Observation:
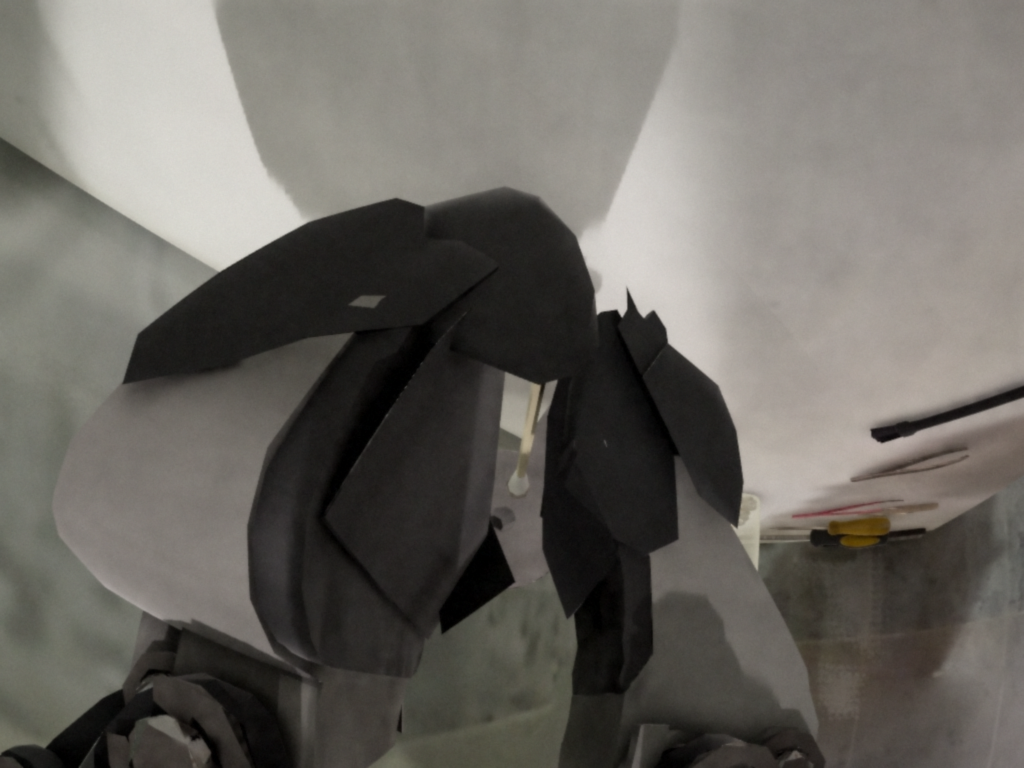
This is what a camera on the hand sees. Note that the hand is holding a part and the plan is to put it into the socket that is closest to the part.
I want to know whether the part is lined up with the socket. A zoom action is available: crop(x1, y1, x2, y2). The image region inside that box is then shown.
crop(440, 400, 580, 540)
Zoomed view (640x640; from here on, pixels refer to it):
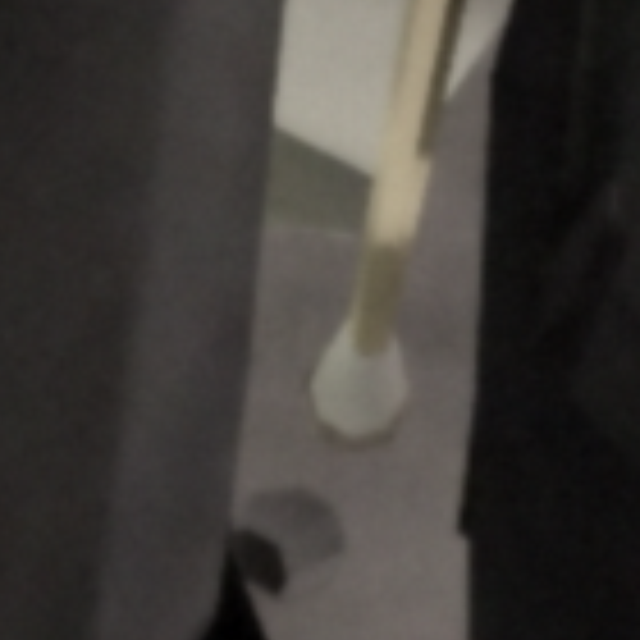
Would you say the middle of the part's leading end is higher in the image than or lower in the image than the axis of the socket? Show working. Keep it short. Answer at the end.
Leading end at (351, 420), socket at (288, 541)
Gap along the axis ≈ 18.8 mm
Pushed straight in, it lands at (304, 463)
Its miss has a component of 78.5 px toward the top of the picture
Scale that way ≈ 16.27 px/mm
Offset = 78.5 / 16.27 = 4.8 mm
So: higher
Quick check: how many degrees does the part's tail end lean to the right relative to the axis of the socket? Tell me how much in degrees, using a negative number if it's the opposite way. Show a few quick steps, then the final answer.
Leading end at (351, 420)
30 mm back along its center line: (400, 183)
If it were straight, that would be at (469, 313)
The difference has a component of 63.9 px to the left
At about 24.93 px/mm, that's 63.9 / 24.93 = 2.6 mm
Its tail end leans asin(2.6 / 30) = 5° that way, so its leading end points to the right
So: -5
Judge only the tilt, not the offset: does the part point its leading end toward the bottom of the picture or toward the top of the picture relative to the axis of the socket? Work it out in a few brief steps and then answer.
Leading end at (351, 420)
30 mm back along its center line: (400, 183)
If it were straight, that would be at (469, 313)
The difference has a component of 131.5 px toward the top of the picture
At about 24.69 px/mm, that's 131.5 / 24.69 = 5.3 mm
Its tail end leans asin(5.3 / 30) = 10° that way, so its leading end points toward the bottom of the picture
So: down
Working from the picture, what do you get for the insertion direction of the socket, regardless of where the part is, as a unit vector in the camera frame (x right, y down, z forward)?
[-0.14, 0.36, 0.92]
